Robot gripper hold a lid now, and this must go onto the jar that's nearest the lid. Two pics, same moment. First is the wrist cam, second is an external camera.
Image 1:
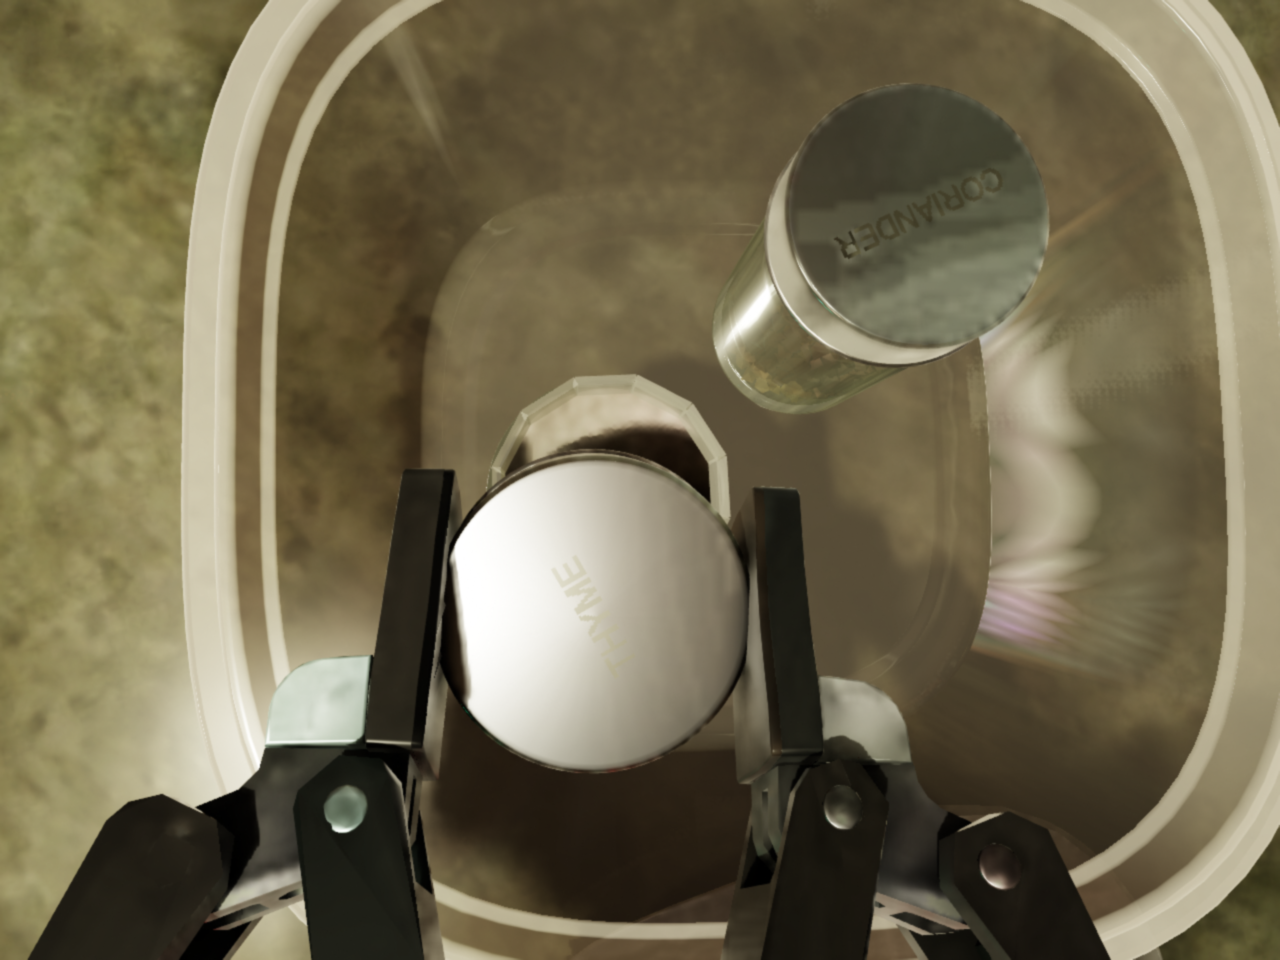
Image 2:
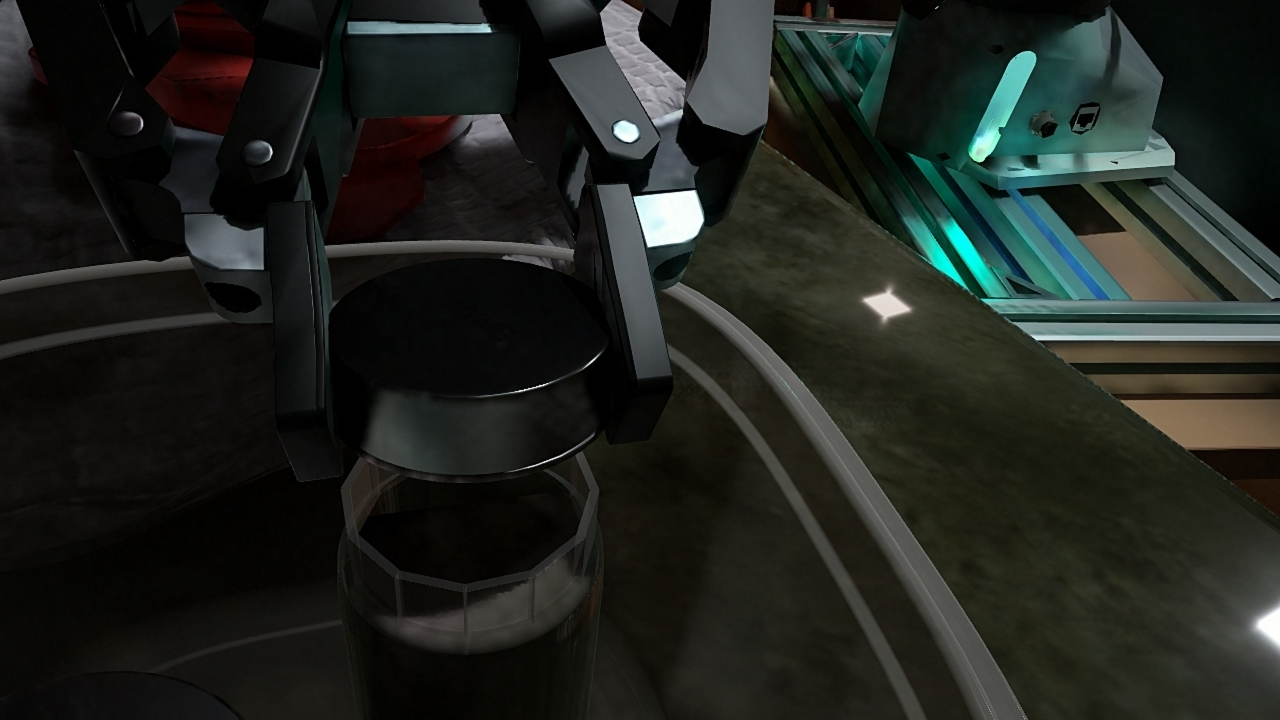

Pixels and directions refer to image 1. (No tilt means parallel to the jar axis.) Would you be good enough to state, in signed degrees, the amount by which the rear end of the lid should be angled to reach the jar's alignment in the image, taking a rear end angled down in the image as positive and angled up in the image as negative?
-6.6°
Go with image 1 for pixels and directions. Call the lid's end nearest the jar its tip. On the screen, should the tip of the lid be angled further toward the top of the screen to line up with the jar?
No
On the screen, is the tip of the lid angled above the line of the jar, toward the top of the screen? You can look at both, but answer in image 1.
Yes
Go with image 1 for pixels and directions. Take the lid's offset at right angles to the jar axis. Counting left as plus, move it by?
-3.0 mm
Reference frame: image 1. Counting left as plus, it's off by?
3.0 mm
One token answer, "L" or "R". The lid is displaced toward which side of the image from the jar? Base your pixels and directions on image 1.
L
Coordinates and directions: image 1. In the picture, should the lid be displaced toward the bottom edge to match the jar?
No
